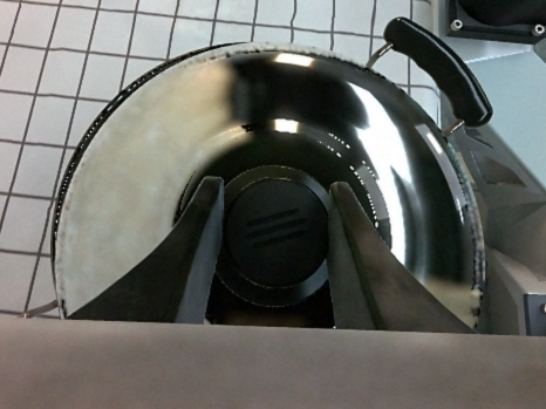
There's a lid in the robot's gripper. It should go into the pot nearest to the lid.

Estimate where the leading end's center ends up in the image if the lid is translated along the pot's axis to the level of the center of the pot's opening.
(270, 235)
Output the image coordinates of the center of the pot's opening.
(249, 220)
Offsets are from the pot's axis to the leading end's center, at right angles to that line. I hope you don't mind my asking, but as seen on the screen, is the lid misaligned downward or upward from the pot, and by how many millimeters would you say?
Downward, 8 mm
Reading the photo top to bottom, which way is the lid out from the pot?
Toward the bottom
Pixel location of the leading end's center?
(271, 234)
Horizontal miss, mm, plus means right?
12 mm
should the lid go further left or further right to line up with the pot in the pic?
further left
